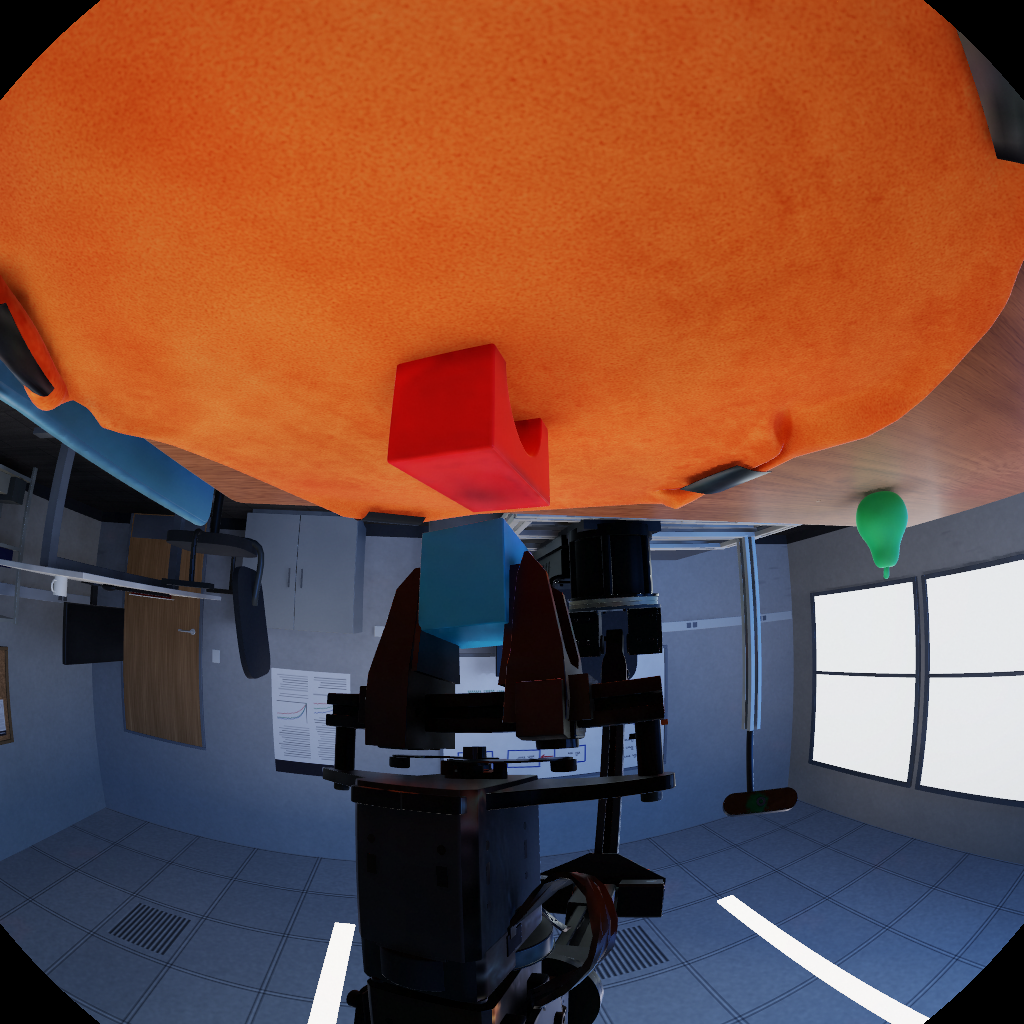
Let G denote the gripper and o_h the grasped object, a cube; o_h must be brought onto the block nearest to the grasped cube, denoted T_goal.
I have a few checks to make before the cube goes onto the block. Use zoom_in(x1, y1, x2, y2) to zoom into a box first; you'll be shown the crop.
zoom_in(310, 390, 590, 670)
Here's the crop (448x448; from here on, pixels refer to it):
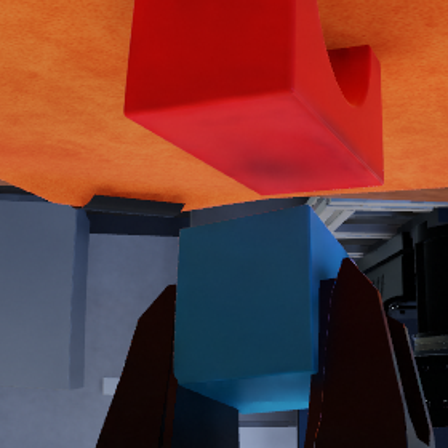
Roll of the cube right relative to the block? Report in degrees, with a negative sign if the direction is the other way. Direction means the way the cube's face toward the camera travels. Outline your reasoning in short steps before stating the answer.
Across its leading end, its midline runs from (211, 256) to (335, 236)
Matched to the block, that would run from (211, 256) to (335, 236)
So it's rolled about 0°
Final answer: 0
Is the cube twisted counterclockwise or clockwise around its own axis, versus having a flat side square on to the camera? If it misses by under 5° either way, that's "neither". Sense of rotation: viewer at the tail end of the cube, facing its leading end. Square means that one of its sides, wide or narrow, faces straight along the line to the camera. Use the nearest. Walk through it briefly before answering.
Across its leading end, its midline runs from (211, 256) to (335, 236)
Square to the camera, that would run from (204, 246) to (338, 246)
So it's rolled about 22° counterclockwise
Final answer: Counterclockwise
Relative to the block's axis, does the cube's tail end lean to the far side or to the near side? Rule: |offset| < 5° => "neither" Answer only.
Near side
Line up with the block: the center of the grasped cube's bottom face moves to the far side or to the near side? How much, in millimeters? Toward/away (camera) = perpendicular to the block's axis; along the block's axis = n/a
Near side, 11.1 mm
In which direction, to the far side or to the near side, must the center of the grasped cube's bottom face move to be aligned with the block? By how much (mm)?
Near side, 11.1 mm
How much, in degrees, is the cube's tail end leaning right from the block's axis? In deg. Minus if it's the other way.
1
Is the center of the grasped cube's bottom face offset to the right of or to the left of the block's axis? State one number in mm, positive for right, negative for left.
-0.1
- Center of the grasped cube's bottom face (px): (271, 246)
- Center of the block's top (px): (273, 156)
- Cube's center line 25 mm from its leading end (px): (272, 372)
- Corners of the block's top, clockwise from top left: (120, 116), (293, 92), (385, 187), (260, 197)
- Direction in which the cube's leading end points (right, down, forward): [-0.03, -0.89, 0.46]
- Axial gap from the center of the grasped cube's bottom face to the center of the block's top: 15.0 mm
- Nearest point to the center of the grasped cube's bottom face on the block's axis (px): (272, 236)
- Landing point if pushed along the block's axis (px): (272, 172)
